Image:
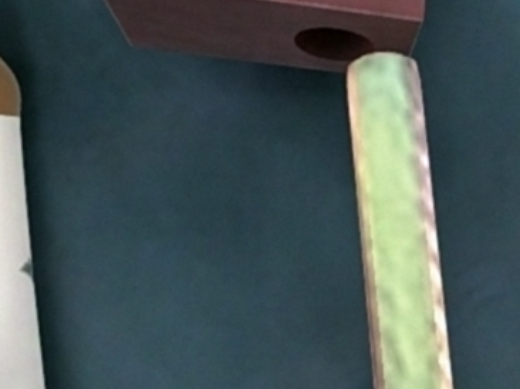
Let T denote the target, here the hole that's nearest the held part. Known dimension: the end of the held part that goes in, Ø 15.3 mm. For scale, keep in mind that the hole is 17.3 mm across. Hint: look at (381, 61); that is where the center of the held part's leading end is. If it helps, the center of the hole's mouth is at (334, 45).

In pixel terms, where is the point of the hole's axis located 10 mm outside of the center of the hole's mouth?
(331, 89)
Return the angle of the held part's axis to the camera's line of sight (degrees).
70
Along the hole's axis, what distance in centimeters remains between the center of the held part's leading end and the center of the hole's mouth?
0.38 cm
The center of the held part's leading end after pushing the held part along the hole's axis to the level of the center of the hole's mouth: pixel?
(382, 44)
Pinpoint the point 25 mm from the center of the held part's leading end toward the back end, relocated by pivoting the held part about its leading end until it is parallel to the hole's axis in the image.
(373, 175)
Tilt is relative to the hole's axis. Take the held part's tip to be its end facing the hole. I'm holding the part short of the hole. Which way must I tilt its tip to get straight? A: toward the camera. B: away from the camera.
B
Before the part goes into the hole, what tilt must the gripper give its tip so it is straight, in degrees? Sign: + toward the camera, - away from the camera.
-2°
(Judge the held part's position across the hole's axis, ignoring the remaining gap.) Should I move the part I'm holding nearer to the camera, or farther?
I should move it farther.
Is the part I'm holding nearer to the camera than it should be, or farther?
It's nearer than it should be.
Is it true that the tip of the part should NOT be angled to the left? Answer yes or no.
yes
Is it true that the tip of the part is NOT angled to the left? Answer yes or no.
no
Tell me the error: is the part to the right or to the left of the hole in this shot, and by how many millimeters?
To the right, 10.1 millimeters
